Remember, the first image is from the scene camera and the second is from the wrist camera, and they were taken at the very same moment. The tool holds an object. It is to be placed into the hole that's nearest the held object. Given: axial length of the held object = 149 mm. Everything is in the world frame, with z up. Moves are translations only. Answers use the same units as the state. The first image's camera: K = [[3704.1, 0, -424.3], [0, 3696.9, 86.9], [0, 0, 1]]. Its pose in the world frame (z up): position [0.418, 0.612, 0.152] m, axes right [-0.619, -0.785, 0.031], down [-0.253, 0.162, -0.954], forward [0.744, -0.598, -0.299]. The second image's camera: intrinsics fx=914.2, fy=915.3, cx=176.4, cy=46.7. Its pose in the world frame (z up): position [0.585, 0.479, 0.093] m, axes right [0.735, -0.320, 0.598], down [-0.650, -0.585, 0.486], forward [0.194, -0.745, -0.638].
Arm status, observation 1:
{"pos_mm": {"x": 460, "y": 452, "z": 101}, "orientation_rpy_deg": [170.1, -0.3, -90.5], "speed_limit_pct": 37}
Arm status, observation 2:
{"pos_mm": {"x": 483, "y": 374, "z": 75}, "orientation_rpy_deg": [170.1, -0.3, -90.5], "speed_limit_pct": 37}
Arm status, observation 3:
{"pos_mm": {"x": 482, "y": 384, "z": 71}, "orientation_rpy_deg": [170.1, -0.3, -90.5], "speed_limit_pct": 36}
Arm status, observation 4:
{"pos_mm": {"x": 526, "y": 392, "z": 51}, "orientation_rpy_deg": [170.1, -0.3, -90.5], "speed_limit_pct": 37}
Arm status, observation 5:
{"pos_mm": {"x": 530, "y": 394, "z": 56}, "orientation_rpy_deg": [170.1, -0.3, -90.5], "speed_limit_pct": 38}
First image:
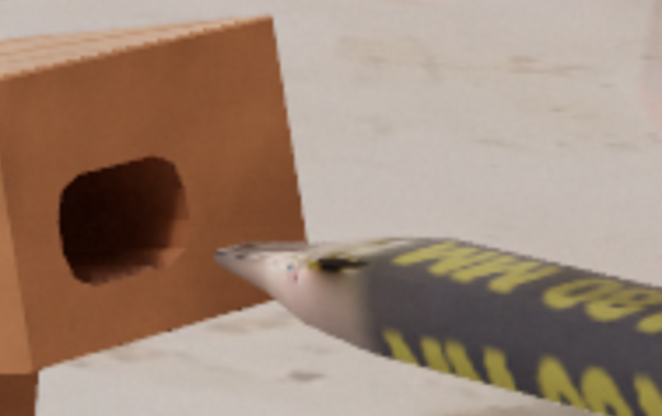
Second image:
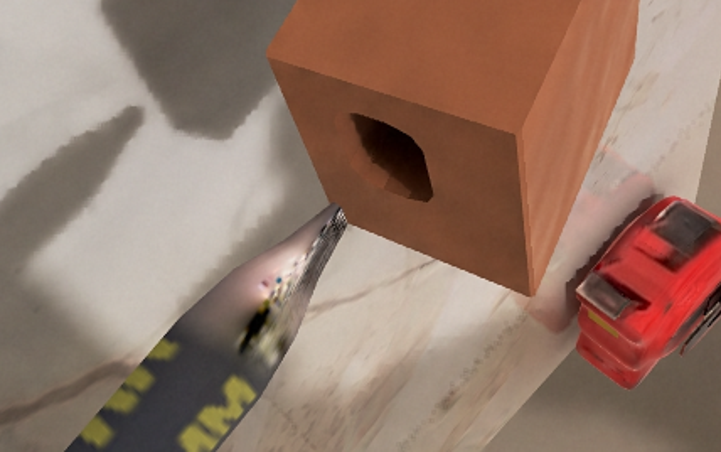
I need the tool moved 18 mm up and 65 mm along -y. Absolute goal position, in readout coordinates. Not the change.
{"x": 530, "y": 329, "z": 74}
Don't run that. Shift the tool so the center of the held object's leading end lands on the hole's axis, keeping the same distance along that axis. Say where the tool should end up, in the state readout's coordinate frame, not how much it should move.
{"x": 531, "y": 401, "z": 60}
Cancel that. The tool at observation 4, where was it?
{"x": 526, "y": 392, "z": 51}
